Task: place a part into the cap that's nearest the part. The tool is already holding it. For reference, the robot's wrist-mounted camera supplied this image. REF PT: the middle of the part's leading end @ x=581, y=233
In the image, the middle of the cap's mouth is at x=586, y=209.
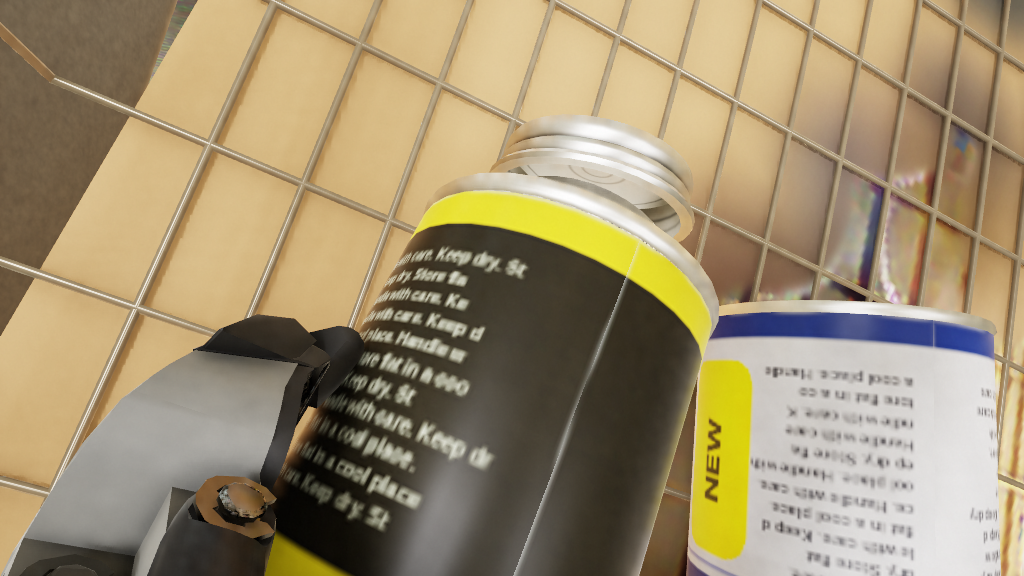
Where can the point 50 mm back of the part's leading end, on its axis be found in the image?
x=495, y=433
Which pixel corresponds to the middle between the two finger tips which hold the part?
x=434, y=504
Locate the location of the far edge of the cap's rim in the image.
x=578, y=238
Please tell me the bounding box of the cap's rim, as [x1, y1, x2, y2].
[497, 162, 680, 246]
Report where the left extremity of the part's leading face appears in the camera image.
x=502, y=204
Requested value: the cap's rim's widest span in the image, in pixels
188 px
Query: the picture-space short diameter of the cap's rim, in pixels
71 px
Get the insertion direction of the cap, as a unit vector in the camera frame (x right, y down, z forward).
[0.27, -0.94, 0.21]
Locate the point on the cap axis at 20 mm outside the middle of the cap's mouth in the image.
x=564, y=289
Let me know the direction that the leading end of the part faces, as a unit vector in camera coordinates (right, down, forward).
[0.39, -0.84, 0.39]
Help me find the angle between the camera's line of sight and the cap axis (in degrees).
68°
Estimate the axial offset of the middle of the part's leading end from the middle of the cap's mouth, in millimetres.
5.9 mm
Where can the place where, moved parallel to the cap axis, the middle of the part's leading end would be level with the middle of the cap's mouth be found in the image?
x=587, y=210
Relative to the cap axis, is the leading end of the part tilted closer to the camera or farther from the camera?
farther
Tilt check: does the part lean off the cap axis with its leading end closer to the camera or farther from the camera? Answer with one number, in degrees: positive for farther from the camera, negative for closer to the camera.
11
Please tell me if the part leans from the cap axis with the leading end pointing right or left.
right
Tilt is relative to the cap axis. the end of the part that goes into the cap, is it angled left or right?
right
